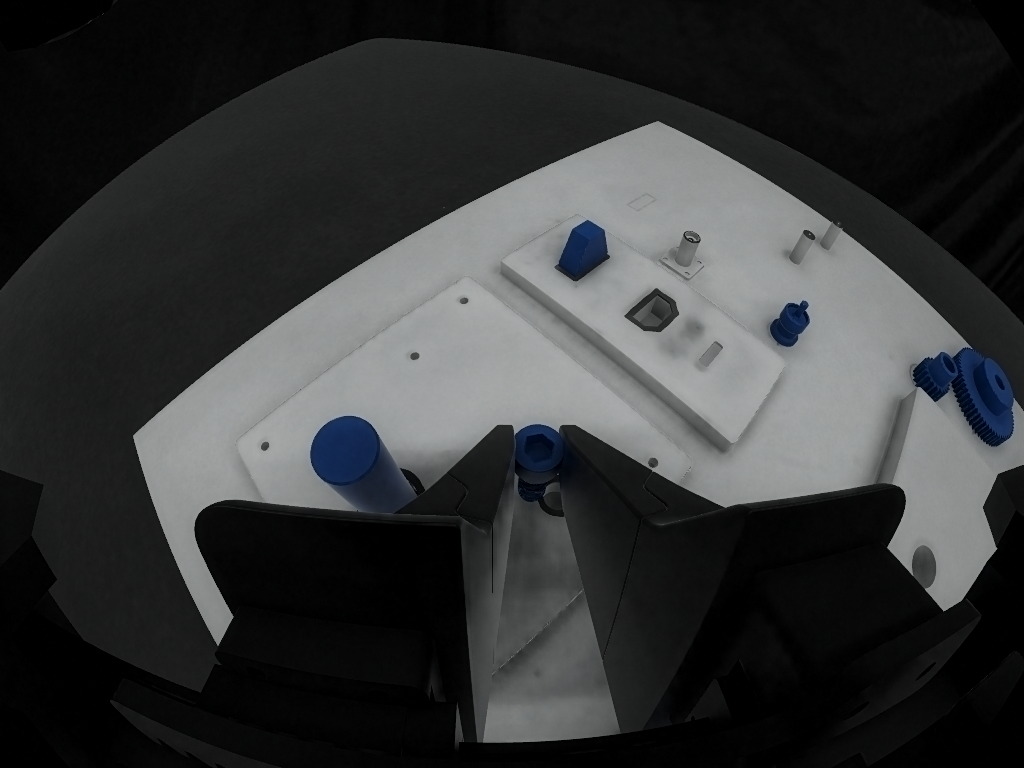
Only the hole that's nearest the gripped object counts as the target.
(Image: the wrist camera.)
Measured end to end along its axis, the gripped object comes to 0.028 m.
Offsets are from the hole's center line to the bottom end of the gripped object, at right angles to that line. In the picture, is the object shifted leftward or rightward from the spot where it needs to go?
It's shifted leftward.
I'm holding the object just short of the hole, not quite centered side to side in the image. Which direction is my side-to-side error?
Leftward.
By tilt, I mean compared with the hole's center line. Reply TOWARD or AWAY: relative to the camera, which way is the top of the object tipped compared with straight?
AWAY
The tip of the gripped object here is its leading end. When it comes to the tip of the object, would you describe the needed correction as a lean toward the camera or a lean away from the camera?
Away
